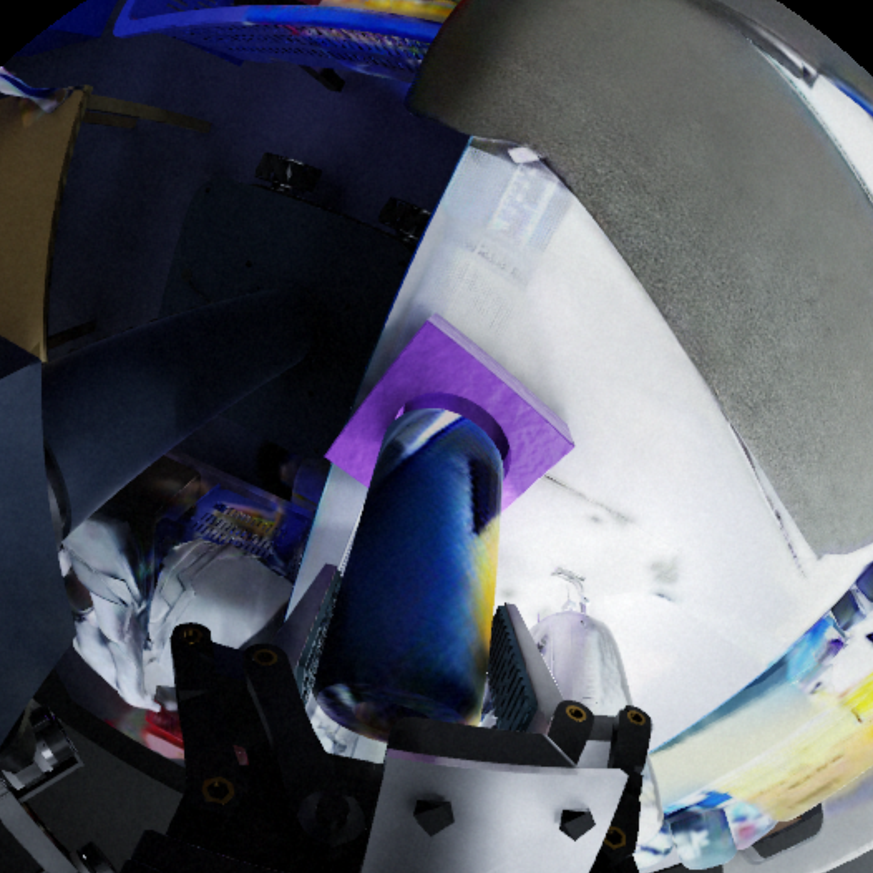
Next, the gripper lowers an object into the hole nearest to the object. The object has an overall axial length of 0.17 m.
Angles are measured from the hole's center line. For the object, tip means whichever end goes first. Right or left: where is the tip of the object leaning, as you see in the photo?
left
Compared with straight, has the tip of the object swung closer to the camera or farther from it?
closer
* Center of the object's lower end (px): [444, 457]
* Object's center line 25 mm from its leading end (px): [441, 479]
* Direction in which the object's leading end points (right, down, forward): [0.08, -0.63, 0.77]
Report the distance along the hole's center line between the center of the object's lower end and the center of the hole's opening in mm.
Hard to tell at this size: about 0 to 18 mm. A closer look would settle it.
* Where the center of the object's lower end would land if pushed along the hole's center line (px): [445, 451]
